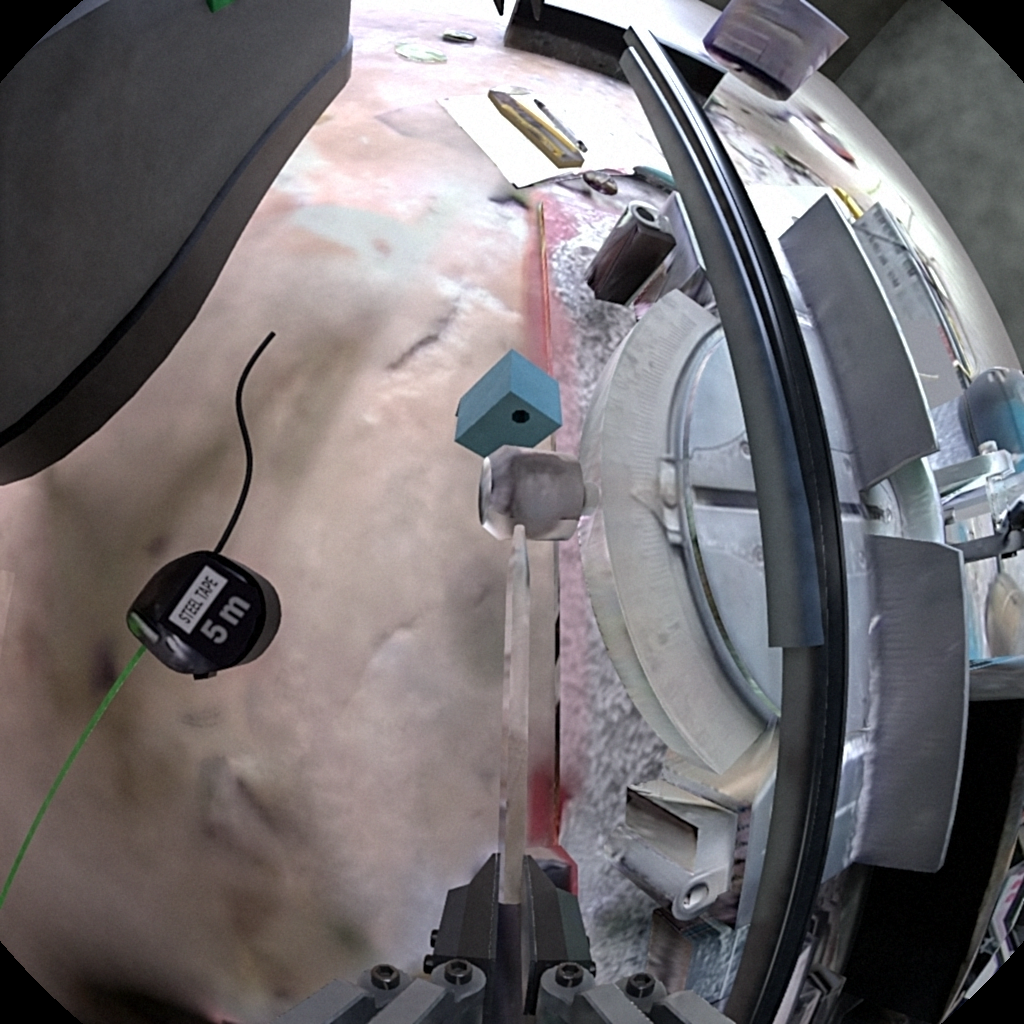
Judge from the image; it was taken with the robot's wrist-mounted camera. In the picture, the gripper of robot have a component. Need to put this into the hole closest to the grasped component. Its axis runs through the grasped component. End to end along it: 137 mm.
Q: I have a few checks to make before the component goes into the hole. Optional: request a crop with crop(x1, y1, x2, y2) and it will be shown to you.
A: crop(350, 270, 670, 590)
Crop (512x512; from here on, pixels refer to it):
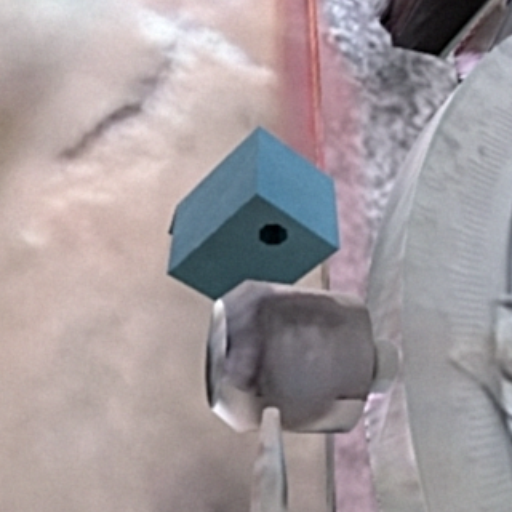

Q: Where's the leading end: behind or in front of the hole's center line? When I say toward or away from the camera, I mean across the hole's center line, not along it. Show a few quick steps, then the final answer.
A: Leading end at (271, 411), hole at (272, 234)
Gap along the axis ≈ 71.7 mm
Pushed straight in, it lands at (272, 219)
Its miss has a component of 15.5 px toward the viewer
Scale that way ≈ 2.38 px/mm
Offset = 15.5 / 2.38 = 6.5 mm
So: In front

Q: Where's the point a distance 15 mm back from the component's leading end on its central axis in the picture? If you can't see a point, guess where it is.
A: (270, 465)

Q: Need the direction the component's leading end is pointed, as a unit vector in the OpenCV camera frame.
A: [0.02, -0.84, 0.54]

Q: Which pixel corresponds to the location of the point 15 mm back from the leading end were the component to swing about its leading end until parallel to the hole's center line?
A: (270, 464)

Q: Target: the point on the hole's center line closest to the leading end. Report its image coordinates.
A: (271, 425)
